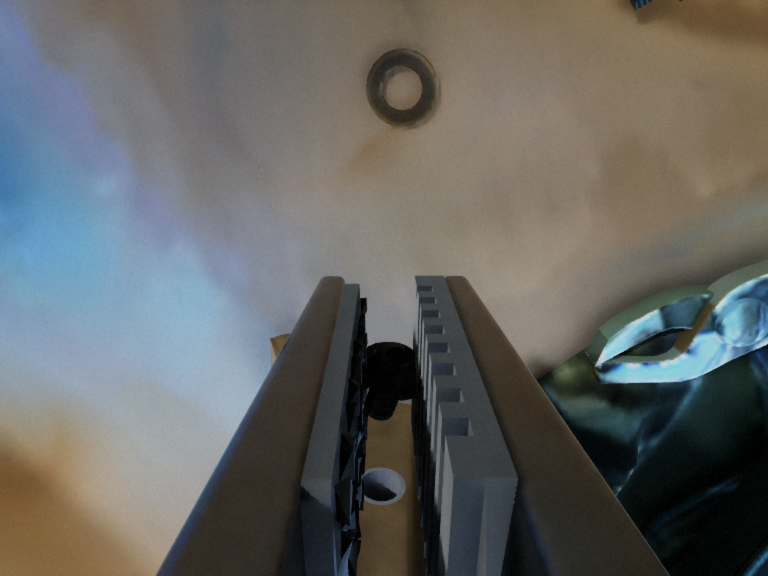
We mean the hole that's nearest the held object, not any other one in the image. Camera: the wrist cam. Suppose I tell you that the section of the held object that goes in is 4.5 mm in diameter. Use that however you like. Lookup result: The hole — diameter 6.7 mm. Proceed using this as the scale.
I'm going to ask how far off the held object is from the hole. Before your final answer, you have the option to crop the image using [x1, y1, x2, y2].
[180, 230, 510, 560]
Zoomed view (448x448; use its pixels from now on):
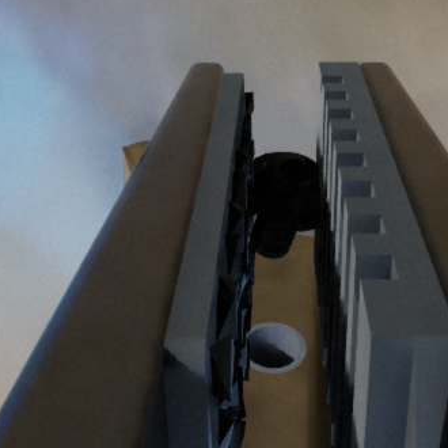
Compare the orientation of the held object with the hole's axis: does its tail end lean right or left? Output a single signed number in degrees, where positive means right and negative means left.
12
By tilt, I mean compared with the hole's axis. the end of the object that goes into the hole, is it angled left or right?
left
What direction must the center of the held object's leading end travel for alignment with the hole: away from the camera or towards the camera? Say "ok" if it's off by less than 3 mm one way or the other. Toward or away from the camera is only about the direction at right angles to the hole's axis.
ok
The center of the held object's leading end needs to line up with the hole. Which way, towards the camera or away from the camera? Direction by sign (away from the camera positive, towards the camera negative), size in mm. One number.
1.8
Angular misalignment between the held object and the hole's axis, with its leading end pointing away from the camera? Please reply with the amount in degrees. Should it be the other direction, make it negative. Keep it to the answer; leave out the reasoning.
16
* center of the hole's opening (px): (272, 346)
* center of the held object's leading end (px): (269, 243)
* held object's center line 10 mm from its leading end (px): (293, 181)
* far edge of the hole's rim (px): (273, 326)
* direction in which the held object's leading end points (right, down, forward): [-0.25, 0.78, 0.58]
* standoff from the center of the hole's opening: 15.9 mm
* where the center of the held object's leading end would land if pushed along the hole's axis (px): (262, 357)
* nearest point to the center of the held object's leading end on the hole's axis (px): (278, 234)
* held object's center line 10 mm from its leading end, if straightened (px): (273, 162)
